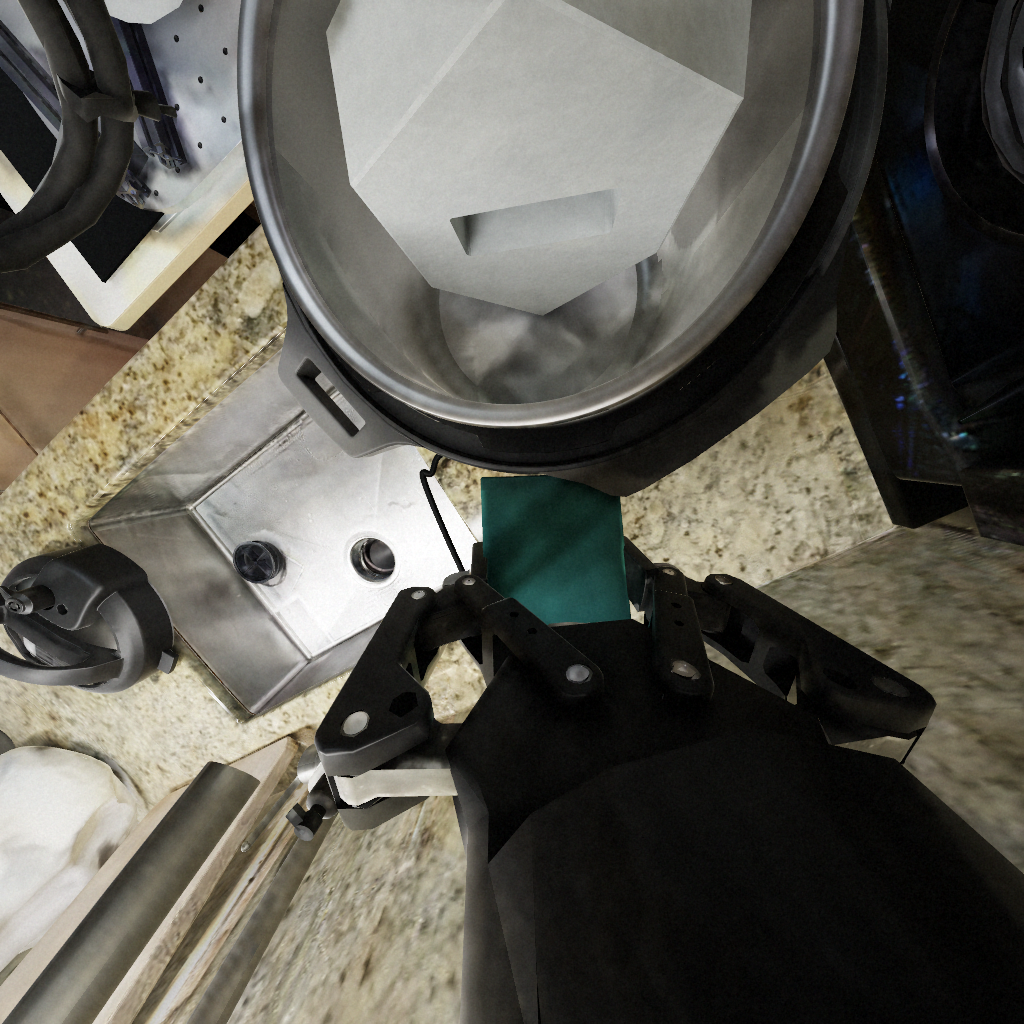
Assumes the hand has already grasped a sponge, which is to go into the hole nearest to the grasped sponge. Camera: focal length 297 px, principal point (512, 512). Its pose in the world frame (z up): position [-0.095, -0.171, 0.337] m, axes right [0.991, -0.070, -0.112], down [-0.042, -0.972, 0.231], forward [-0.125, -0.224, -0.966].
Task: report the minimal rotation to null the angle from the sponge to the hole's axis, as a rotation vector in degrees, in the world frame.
[18, 0, -1]

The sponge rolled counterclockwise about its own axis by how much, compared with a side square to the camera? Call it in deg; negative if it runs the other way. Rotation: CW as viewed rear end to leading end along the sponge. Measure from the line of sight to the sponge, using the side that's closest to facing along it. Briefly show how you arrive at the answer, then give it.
Across its leading end, its midline runs from (481, 481) to (609, 475)
Square to the camera, that would run from (483, 483) to (612, 473)
So it's rolled about 9° clockwise
Answer: -9

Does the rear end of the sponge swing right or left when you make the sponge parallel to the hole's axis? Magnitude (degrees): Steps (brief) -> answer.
Leading end at (546, 478)
50 mm back along its center line: (552, 573)
If it were straight, that would be at (550, 566)
The difference has a component of 1.8 px right
At about 1.86 px/mm, that's 1.8 / 1.86 = 1.0 mm
Its rear end leans asin(1.0 / 50) = 1° that way, so its leading end points left
Answer: Left, 1 degree

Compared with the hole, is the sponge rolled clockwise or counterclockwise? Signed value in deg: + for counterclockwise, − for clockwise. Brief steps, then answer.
Across its leading end, its midline runs from (481, 481) to (609, 475)
Matched to the hole, that would run from (483, 483) to (612, 473)
So it's rolled about 11° clockwise
Answer: -11

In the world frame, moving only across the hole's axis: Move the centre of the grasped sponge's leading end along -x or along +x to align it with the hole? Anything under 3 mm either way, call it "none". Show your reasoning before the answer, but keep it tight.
Move right ≈ -0.1 mm, along [1.00, 0.00, -0.01]
Move to the far side ≈ -0.4 mm, along [-0.01, 0.00, -1.00]
x: -0.1 × 1.0 + -0.4 × -0.01 = -0.1 mm
Answer: none

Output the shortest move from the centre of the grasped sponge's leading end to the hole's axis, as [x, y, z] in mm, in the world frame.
[-0.1, 0.0, 0.4]

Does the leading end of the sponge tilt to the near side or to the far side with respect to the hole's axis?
Far side

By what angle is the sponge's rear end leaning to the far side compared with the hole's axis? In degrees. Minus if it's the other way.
-18

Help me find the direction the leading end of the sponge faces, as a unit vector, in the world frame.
[-0.02, 0.95, -0.31]

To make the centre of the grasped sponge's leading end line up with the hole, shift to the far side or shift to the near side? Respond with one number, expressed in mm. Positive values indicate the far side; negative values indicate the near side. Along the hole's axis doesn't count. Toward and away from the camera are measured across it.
-0.4

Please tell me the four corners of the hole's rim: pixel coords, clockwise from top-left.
(448, 218), (624, 185), (610, 232), (466, 257)

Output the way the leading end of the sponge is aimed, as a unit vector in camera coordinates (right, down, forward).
[-0.05, -0.99, 0.08]

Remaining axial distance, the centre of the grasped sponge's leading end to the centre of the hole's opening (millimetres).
112.6 mm

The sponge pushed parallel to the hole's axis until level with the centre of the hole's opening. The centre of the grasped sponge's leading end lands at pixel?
(535, 226)

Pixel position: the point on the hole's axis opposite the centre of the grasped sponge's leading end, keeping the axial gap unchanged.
(545, 478)
